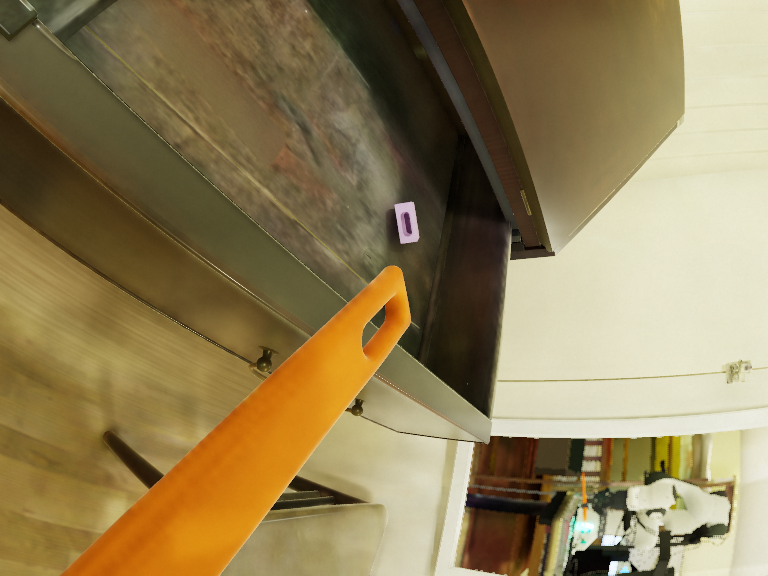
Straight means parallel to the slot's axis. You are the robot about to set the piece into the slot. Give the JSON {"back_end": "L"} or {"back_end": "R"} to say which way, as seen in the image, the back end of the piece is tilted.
{"back_end": "L"}
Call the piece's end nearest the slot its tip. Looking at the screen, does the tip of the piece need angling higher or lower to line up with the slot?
Lower
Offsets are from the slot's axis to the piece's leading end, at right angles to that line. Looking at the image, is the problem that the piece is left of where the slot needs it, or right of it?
It's right of it.
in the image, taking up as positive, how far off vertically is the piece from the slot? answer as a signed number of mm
-13.3 mm
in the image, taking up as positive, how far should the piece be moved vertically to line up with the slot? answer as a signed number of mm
+13.3 mm
